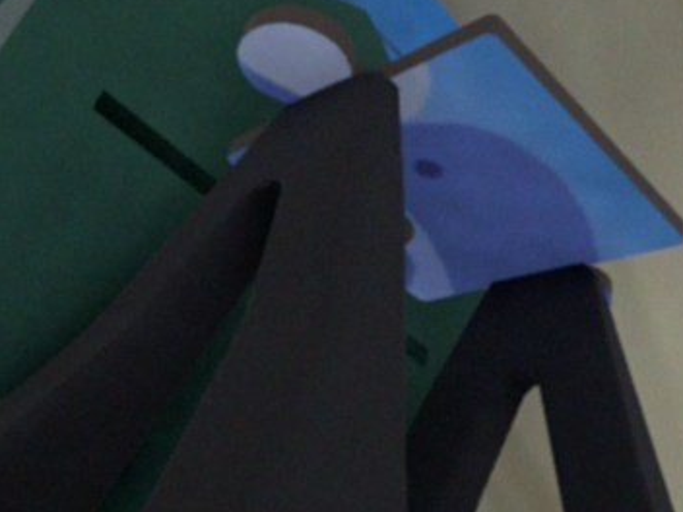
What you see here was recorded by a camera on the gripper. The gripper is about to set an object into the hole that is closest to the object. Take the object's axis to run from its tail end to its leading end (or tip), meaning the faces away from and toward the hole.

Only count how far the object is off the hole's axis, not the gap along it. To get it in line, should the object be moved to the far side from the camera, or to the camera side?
To the camera side, 3 mm.
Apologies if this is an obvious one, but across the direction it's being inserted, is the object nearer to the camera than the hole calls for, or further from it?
further
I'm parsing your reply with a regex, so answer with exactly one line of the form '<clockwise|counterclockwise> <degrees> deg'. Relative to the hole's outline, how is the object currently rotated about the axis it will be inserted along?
counterclockwise 4.4 deg
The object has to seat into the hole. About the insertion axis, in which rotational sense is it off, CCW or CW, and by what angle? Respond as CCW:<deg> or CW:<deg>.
CCW:4.4
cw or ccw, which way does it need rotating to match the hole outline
cw
